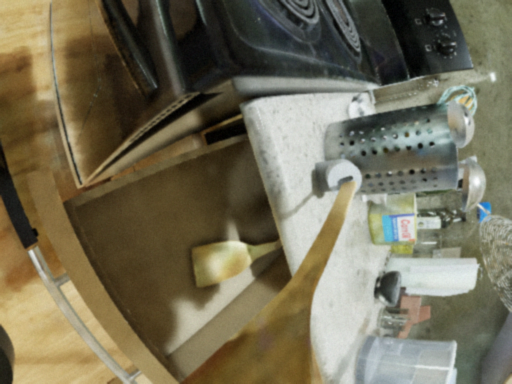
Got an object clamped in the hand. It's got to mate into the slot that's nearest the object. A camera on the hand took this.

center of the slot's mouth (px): [344, 180]
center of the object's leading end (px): [350, 183]
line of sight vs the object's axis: 20°
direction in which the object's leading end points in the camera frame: [0.48, -0.35, 0.81]
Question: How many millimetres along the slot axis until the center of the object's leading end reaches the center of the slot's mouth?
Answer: Unclear from this far: about 0 to 18 mm. A closer look would help.
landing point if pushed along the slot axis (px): [349, 182]
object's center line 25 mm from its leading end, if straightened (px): [354, 188]
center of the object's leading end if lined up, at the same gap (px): [345, 181]
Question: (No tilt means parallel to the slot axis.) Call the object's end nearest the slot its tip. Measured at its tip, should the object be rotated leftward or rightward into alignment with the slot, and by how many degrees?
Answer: Leftward, 16°
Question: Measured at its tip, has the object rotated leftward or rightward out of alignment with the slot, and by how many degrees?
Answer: Rightward, 16°
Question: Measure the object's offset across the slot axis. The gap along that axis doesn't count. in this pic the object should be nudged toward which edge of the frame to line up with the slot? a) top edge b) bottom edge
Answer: a
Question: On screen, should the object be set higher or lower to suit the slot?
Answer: higher
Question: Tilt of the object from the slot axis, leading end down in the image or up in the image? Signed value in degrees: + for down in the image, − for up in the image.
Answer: -6
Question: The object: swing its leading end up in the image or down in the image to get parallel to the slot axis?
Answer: down
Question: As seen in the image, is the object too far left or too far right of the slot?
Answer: Too far right
